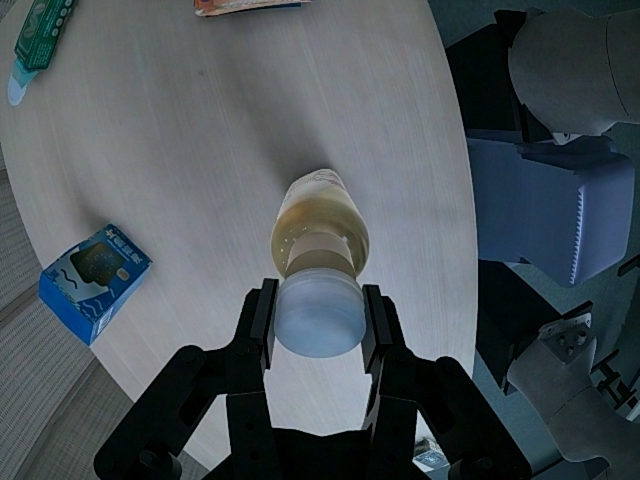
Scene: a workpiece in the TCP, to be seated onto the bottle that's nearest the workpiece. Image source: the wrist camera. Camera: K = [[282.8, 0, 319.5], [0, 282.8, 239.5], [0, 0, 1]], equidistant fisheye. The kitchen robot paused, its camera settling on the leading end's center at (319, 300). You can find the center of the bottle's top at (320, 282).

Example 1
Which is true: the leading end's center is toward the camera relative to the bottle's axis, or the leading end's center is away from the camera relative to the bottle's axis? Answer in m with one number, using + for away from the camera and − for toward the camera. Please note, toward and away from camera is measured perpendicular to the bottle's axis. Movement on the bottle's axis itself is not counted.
0.006
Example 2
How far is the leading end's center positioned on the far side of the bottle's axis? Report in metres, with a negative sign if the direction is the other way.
0.006
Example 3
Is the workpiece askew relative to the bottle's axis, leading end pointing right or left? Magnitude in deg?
0.1° right
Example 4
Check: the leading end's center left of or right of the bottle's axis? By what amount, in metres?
0.000 m
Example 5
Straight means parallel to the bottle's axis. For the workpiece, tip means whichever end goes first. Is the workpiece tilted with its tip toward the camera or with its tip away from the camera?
It's tilted 11.9° with its tip toward the camera.
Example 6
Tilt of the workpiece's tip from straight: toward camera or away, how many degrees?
Toward, 11.9°
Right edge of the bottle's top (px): (356, 281)
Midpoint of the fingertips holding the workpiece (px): (320, 303)
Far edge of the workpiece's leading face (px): (320, 327)
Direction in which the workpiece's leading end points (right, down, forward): [0.00, -0.55, 0.83]
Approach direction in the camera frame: [0.00, -0.37, 0.93]
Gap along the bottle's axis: 0.008 m
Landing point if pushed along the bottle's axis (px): (319, 291)
